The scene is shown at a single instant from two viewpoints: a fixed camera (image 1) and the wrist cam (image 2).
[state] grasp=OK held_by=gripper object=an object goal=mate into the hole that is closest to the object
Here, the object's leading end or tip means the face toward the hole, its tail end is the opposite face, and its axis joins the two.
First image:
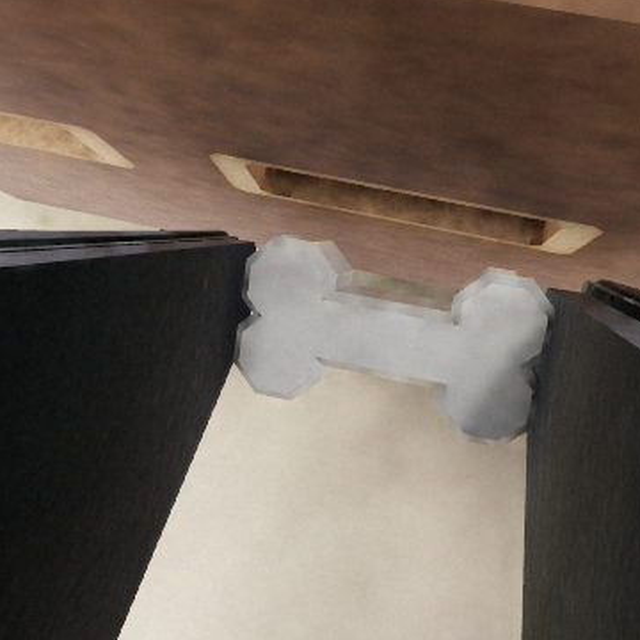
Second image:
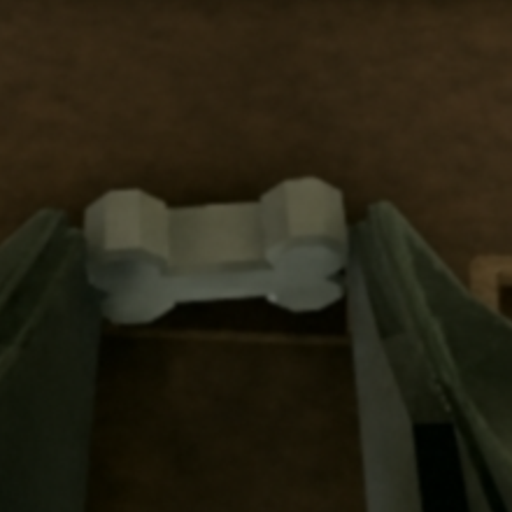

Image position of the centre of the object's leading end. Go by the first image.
(404, 254)
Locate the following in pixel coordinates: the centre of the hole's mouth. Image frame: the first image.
(398, 206)
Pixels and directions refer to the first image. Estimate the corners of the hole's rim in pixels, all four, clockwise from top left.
(241, 161), (566, 224), (538, 247), (262, 192)
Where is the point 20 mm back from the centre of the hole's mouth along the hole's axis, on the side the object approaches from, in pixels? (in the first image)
(359, 388)
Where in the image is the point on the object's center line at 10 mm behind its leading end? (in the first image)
(388, 345)
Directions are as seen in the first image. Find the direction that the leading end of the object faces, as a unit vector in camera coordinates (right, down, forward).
[0.15, -0.98, -0.15]
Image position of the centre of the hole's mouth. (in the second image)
(233, 291)
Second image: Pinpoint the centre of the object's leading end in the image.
(220, 286)
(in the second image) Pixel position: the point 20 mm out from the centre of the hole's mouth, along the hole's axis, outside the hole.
(232, 247)
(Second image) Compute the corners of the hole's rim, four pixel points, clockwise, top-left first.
(117, 248), (353, 258), (353, 336), (109, 326)
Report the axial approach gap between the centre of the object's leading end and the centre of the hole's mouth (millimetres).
5.2
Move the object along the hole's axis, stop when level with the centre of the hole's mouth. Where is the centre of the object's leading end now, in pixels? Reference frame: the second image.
(220, 296)
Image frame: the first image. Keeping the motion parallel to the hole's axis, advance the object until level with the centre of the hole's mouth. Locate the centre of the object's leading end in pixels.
(414, 208)
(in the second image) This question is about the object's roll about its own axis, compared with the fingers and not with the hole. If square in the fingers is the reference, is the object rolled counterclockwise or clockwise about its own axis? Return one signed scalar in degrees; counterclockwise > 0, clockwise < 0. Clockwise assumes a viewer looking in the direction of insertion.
2
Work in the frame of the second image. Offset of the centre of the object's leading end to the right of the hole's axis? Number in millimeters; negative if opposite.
-1.7
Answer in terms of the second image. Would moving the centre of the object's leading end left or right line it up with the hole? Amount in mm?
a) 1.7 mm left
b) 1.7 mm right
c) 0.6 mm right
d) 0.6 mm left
b
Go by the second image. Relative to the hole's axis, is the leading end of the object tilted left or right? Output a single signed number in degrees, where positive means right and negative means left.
1
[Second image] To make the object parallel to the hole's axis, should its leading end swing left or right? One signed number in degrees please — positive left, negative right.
1
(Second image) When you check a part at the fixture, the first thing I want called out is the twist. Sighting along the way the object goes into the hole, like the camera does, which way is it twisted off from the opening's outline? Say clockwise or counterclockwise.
counterclockwise
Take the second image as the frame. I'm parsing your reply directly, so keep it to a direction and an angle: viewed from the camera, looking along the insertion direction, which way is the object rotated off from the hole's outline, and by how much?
counterclockwise 6°
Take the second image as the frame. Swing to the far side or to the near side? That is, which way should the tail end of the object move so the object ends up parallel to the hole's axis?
near side
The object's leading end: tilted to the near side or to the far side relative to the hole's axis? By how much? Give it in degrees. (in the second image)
15° to the near side
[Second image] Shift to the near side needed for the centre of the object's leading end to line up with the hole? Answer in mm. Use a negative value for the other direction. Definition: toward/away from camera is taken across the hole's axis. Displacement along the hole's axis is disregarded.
-0.6
